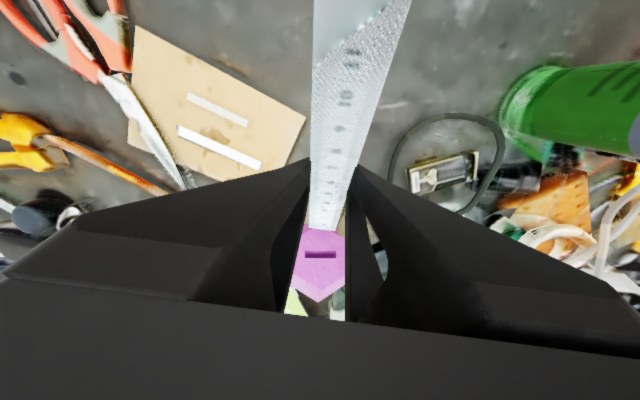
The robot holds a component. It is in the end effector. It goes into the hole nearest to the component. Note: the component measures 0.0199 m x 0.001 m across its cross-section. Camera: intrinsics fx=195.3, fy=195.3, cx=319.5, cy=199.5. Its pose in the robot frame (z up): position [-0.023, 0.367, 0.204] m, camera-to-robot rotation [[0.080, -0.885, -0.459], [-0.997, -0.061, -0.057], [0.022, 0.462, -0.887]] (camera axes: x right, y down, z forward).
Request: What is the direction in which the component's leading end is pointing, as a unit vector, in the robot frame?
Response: [-0.84, -0.02, -0.54]

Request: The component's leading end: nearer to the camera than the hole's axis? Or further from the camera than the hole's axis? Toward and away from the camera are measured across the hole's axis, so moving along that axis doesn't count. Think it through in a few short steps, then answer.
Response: Leading end at (321, 229), hole at (320, 254)
Gap along the axis ≈ 22.3 mm
Pushed straight in, it lands at (319, 243)
Its miss has a component of 10.8 px further from the camera
Scale that way ≈ 1.16 px/mm
Offset = 10.8 / 1.16 = 9.3 mm
So: Further

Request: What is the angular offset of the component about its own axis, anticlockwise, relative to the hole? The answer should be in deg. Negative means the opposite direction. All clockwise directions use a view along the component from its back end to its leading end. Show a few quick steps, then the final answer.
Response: Across its leading end, its midline runs from (308, 227) to (334, 230)
Matched to the hole, that would run from (308, 229) to (334, 229)
So it's rolled about 7° clockwise
So: -7

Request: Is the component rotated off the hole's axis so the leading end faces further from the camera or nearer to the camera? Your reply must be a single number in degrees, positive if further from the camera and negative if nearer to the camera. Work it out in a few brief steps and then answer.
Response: Leading end at (321, 229)
50 mm back along its center line: (328, 193)
If it were straight, that would be at (330, 180)
The difference has a component of 11.7 px nearer to the camera
At about 1.39 px/mm, that's 11.7 / 1.39 = 8.4 mm
Its back end leans asin(8.4 / 50) = 10° that way, so its leading end points further from the camera
So: 10

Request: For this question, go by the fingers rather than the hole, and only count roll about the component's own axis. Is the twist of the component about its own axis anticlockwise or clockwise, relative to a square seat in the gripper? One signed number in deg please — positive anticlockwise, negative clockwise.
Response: 1

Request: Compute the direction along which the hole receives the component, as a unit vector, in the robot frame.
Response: [-0.92, 0.00, -0.39]

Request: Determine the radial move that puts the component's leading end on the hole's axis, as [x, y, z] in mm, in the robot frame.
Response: [-3.8, -1.1, 8.9]

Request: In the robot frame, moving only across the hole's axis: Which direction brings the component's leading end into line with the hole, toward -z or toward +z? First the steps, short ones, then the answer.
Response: Move to the right ≈ 2.7 mm, along [-0.06, -0.99, 0.15]
Move further from the camera ≈ -9.3 mm, along [0.39, -0.16, -0.91]
z: 2.7 × 0.15 + -9.3 × -0.91 = 8.9 mm
So: +z
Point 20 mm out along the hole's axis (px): (322, 242)
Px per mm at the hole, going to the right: 1.3
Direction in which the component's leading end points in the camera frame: [-0.06, 0.49, 0.87]
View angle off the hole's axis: 24°
